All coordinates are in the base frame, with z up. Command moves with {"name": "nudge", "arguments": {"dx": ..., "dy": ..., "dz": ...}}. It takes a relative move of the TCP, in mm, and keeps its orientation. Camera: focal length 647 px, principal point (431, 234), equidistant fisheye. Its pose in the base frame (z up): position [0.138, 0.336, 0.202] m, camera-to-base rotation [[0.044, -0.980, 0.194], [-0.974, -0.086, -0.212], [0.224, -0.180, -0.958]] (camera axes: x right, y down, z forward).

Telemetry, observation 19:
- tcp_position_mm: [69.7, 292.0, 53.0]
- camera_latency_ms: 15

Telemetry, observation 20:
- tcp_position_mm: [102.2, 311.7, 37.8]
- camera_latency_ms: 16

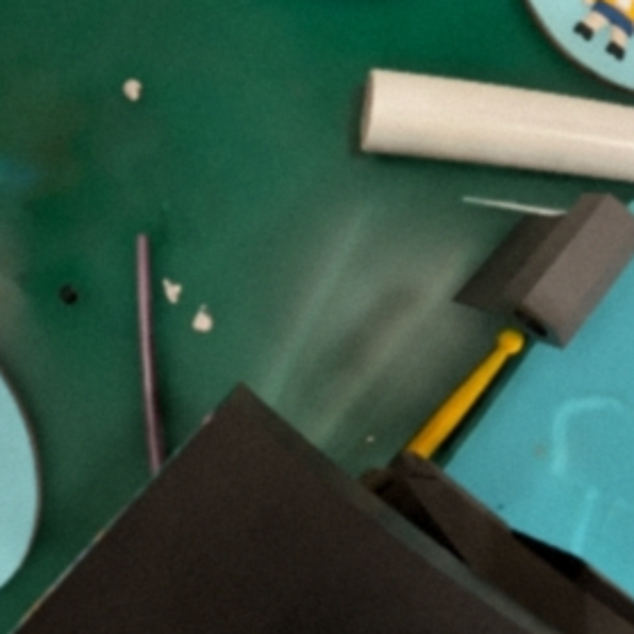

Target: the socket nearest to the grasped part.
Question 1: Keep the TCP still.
{"name": "nudge", "arguments": {"dx": 0.0, "dy": 0.0, "dz": 0.0}}
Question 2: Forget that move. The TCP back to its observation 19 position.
{"name": "nudge", "arguments": {"dx": -32.5, "dy": -19.7, "dz": 15.2}}
